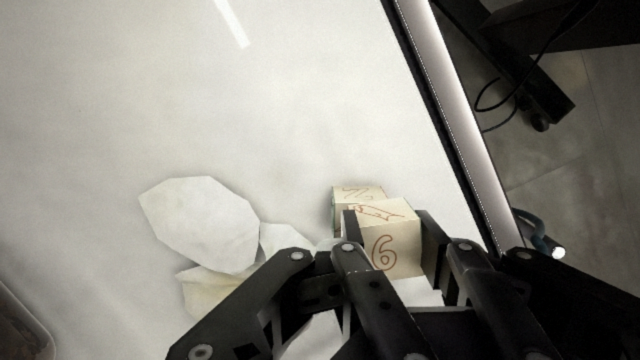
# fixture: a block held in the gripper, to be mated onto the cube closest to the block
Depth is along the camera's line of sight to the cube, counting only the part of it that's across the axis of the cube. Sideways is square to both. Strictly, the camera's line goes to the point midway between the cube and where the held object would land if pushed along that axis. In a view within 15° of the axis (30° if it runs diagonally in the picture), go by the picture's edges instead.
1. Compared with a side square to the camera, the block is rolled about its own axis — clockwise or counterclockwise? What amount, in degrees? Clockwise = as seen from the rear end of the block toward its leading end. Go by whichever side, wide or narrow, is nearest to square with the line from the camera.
Clockwise, 15°
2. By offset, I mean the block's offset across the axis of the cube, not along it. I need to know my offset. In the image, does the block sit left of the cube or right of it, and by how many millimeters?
Right of it, 8.8 mm
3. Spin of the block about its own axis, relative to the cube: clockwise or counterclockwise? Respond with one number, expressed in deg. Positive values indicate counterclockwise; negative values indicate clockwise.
9
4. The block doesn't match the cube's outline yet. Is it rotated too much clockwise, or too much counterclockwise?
It's rotated too much counterclockwise.
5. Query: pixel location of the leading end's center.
[378, 226]
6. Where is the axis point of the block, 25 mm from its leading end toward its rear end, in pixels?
[387, 248]
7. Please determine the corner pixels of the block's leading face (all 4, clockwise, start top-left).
[346, 205], [403, 196], [408, 246], [353, 254]
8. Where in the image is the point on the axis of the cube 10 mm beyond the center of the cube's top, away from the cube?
[364, 235]
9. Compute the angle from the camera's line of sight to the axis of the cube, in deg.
26°
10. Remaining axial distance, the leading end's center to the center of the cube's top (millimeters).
1.7 mm
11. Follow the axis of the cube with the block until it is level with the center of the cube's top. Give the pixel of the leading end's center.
[377, 224]
